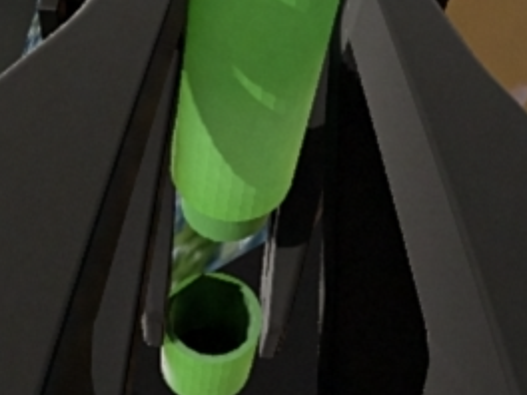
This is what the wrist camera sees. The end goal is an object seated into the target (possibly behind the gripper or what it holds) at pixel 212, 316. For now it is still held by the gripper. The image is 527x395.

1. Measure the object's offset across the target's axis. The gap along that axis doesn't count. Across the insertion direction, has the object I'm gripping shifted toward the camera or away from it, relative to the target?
It has shifted away from the camera.

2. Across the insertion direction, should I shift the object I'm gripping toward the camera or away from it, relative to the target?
I should shift it toward the camera.

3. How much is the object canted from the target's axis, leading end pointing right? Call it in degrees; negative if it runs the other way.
-1

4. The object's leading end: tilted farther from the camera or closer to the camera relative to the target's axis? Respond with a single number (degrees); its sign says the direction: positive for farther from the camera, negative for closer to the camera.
0
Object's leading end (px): x=225, y=203
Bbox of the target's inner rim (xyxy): [170, 279, 254, 355]
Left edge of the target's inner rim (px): x=170, y=310
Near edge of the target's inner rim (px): x=206, y=355
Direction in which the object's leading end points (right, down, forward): [-0.10, 0.56, 0.82]
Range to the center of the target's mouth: 17.1 cm
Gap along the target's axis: 29.3 mm
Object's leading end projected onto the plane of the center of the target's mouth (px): x=214, y=283
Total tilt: 1 deg
